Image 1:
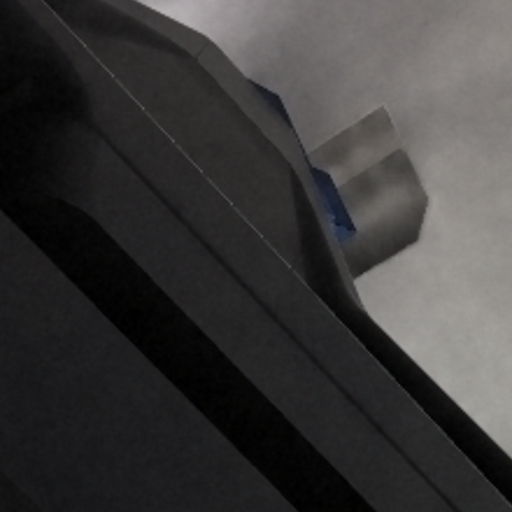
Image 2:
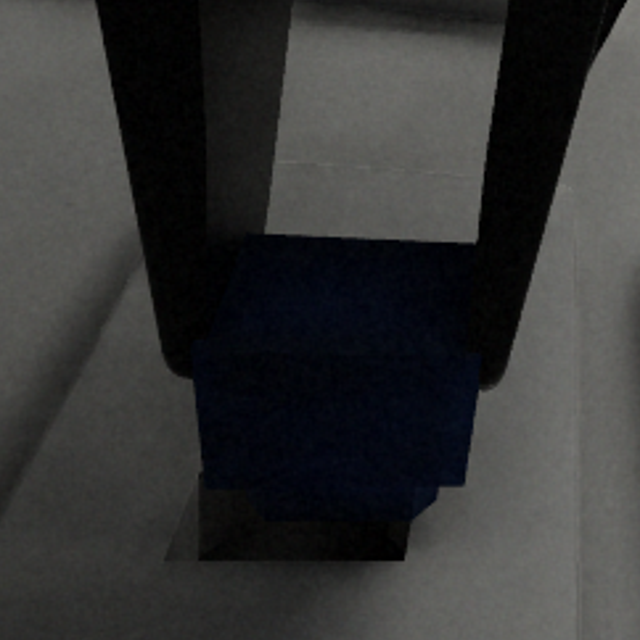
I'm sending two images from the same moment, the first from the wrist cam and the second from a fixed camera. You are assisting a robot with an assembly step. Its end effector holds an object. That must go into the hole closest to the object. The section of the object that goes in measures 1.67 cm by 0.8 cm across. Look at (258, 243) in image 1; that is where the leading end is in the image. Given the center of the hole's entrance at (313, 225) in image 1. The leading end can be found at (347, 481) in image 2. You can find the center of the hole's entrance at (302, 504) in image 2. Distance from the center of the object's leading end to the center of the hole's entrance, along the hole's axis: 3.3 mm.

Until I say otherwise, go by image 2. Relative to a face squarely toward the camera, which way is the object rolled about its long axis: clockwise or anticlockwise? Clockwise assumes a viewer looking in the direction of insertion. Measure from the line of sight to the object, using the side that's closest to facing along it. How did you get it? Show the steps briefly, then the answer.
Across its leading end, its midline runs from (251, 480) to (439, 481)
Square to the camera, that would run from (248, 492) to (439, 470)
So it's rolled about 8° clockwise
=> clockwise
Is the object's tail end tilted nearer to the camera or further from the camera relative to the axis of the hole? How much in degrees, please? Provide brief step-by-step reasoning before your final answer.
If it were straight, the object would be seen about 39° from end-on
It's seen about 32° from end-on
Its tail end leans 39 - 32 = 7° nearer to the camera, so its leading end points further from the camera
=> nearer, 7 degrees
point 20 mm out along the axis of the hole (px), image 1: (198, 196)
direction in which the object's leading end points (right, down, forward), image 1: [0.59, 0.24, 0.77]
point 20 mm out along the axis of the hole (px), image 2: (307, 345)
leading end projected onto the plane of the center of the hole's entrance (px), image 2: (345, 505)
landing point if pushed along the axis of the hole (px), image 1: (276, 248)
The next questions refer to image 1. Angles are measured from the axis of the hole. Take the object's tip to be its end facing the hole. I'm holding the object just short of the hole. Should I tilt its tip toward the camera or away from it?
Away from the camera.
